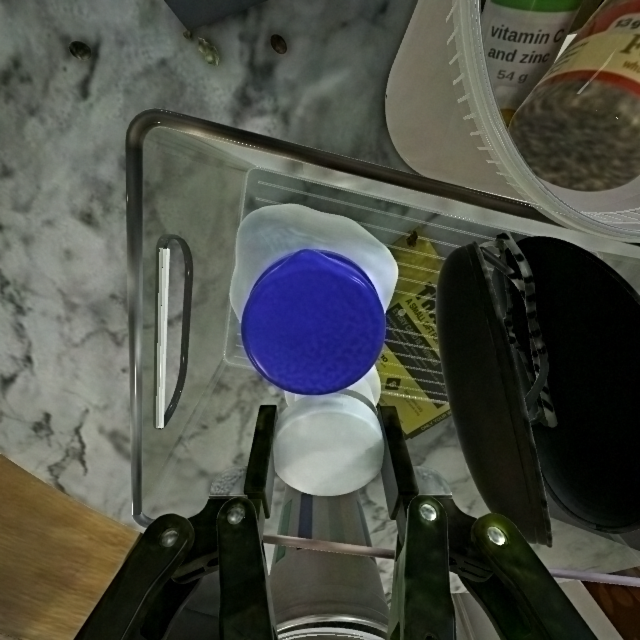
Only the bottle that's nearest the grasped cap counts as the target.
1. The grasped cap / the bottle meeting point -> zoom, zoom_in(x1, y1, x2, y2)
zoom_in(180, 260, 400, 480)
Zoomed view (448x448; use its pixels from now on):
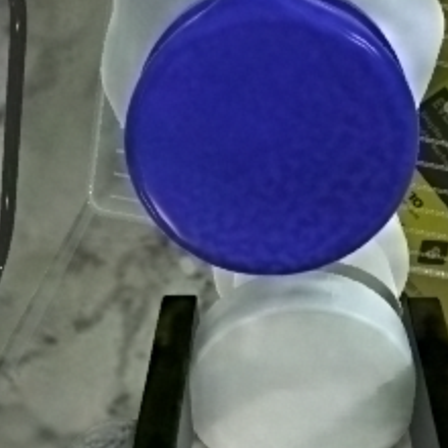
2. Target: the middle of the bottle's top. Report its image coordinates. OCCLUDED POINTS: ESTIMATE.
(317, 333)
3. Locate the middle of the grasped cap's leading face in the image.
(300, 359)
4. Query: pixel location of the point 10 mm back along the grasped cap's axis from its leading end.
(301, 396)
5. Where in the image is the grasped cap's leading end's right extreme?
(409, 351)
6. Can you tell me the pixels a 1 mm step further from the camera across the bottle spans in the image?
3.4
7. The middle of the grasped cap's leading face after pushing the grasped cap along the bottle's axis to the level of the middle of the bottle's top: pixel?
(297, 323)
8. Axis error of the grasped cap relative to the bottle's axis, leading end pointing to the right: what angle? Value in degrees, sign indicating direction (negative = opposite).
1
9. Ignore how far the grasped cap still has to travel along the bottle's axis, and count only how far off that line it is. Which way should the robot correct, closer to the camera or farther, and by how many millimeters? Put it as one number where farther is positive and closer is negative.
+3.6 mm
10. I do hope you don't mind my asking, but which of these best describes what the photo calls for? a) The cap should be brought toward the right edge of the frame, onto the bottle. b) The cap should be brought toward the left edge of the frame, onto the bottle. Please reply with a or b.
a
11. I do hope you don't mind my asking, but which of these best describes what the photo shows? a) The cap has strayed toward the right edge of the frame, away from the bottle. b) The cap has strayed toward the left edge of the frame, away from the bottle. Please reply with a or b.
b
